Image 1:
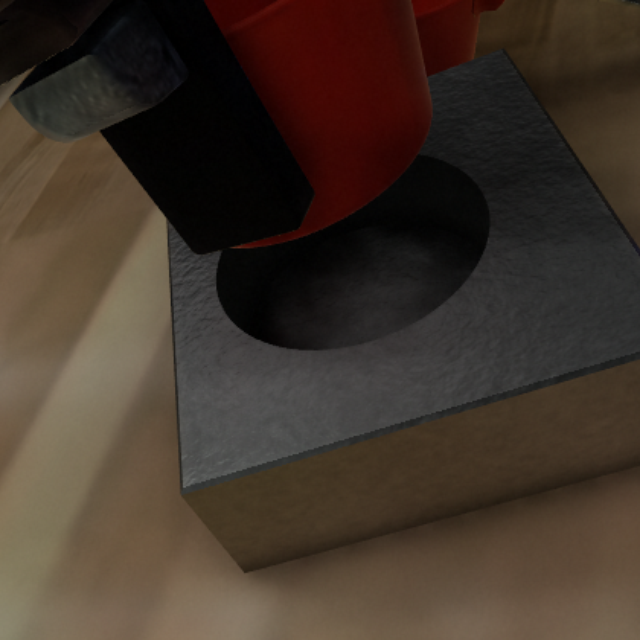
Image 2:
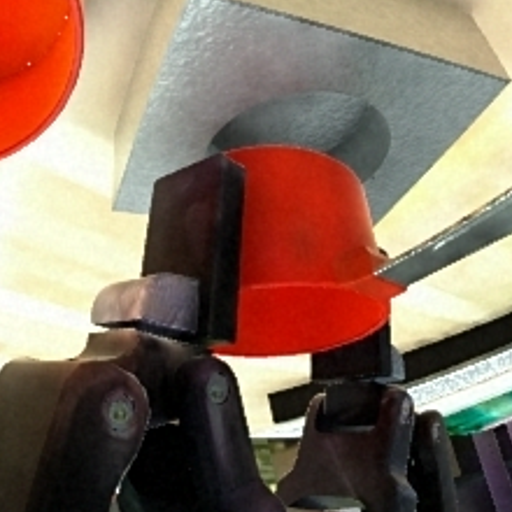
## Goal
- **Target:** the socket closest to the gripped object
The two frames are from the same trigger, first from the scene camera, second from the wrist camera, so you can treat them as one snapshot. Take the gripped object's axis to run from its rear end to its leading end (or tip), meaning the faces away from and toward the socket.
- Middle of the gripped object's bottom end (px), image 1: (300, 164)
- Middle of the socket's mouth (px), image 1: (345, 242)
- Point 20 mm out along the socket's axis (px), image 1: (317, 152)
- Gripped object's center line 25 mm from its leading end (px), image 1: (246, 32)
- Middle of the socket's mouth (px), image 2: (299, 159)
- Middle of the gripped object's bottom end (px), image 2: (266, 199)
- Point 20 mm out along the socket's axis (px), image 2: (313, 220)
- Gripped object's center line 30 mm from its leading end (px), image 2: (274, 308)
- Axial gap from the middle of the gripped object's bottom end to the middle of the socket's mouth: 12 mm
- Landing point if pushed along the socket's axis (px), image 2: (259, 162)
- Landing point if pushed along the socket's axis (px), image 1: (318, 216)
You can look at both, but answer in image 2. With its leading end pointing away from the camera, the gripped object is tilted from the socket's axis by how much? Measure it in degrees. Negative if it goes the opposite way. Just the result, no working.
-0.4
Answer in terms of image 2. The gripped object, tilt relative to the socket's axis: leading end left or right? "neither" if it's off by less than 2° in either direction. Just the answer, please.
Right
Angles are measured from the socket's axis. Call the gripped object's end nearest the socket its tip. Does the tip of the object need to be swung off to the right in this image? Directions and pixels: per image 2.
No.
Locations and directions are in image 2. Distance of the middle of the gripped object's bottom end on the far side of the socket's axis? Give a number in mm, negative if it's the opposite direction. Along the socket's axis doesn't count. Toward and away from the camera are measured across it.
-2
